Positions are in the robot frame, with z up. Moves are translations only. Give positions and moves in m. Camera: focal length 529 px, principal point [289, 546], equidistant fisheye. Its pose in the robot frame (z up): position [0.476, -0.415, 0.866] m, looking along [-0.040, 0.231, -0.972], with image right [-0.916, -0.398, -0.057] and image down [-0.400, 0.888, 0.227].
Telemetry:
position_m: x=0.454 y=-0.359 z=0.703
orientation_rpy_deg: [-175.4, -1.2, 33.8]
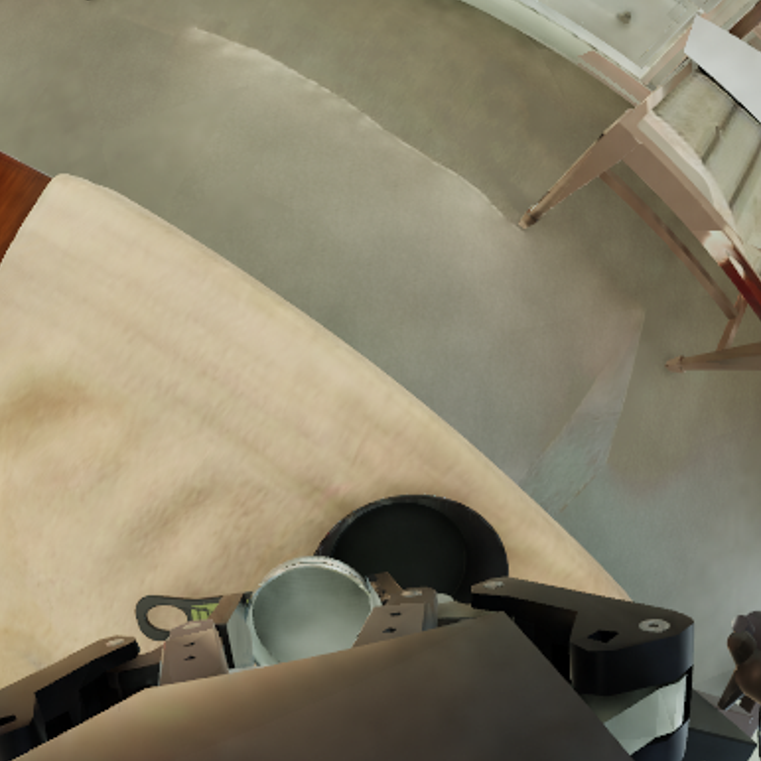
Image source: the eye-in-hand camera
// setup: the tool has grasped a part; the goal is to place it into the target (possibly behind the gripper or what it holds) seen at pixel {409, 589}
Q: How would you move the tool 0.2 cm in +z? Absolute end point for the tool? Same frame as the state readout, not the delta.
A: x=0.454 y=-0.359 z=0.705
